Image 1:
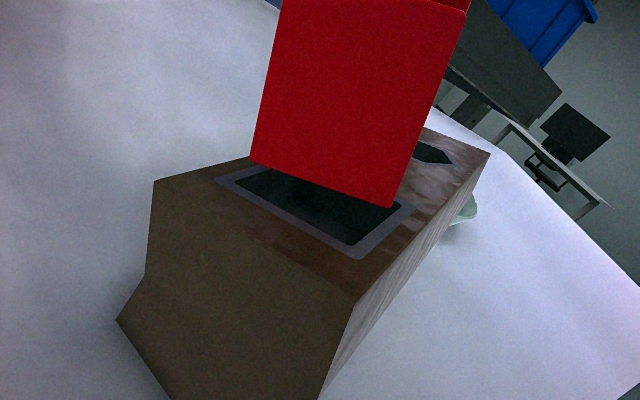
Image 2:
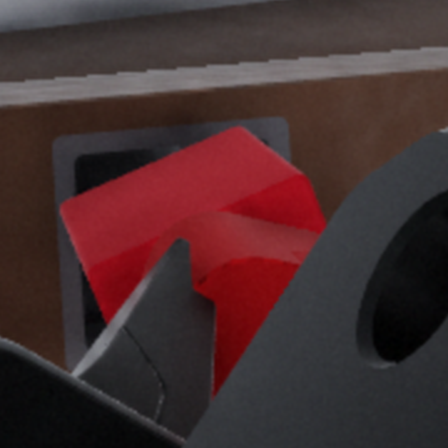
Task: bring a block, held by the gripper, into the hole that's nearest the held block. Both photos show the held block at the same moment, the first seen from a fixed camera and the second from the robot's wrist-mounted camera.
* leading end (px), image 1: (331, 162)
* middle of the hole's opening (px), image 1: (324, 194)
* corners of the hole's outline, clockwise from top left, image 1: (231, 181), (305, 158), (403, 205), (351, 247)
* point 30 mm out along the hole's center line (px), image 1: (361, 70)
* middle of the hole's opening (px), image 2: (178, 244)
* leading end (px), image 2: (187, 253)
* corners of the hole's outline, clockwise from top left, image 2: (73, 155), (269, 137), (279, 329), (85, 352)
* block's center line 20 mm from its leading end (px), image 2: (214, 291)
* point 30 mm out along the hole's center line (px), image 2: (217, 299)
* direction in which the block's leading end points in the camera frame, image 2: [-0.18, -0.07, 0.98]
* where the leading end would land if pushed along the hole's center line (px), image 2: (177, 240)
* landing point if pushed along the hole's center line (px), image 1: (321, 193)

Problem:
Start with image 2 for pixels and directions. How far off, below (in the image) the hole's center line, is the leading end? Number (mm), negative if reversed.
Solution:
-0.6

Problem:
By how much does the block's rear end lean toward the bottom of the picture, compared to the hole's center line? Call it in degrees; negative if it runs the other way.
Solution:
0

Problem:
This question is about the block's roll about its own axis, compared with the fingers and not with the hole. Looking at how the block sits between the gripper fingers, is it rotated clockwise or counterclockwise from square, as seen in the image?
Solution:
Clockwise

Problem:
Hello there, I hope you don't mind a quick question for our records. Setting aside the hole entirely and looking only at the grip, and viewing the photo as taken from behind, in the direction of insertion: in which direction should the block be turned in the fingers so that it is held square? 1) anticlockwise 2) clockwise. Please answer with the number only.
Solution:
1

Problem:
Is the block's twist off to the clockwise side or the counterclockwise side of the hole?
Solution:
counterclockwise

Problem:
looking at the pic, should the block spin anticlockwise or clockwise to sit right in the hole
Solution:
clockwise

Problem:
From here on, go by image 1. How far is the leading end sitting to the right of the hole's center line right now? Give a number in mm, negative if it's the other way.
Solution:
-0.6
